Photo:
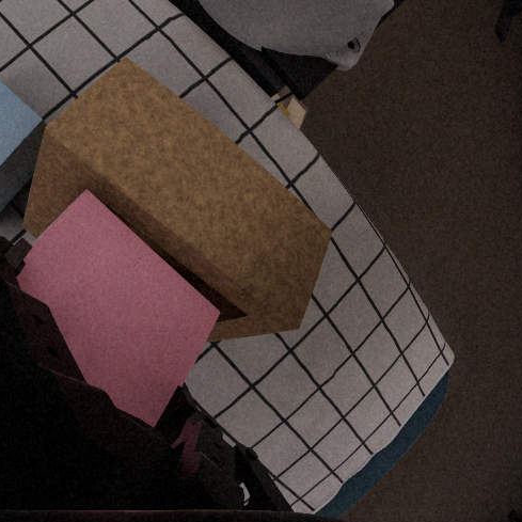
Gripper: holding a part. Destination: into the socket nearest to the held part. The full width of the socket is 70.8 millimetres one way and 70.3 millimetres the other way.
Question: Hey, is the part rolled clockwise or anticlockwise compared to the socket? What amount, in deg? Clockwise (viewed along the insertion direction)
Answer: Clockwise, 8°
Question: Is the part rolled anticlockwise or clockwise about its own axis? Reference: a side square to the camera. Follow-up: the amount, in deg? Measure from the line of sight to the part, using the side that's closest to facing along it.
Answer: Clockwise, 15°
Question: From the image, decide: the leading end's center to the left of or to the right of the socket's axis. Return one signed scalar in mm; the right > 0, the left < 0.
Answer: -13.0
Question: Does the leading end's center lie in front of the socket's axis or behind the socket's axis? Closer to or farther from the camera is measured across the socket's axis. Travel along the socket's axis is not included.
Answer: In front
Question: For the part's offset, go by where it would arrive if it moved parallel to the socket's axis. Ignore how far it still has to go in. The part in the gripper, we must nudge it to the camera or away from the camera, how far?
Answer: Away from the camera, 3.6 mm.
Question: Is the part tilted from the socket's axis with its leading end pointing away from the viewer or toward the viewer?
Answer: Away
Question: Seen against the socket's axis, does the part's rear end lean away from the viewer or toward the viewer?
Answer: Toward
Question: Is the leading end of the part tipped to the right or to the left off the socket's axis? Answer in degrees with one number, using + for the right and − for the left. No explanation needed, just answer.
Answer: 0
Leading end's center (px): (116, 272)
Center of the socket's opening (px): (145, 281)
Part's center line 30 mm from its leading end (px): (77, 326)
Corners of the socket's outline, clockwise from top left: (104, 203), (248, 315), (172, 330), (69, 252)
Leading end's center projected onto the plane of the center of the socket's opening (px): (123, 262)
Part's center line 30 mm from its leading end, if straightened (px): (77, 327)
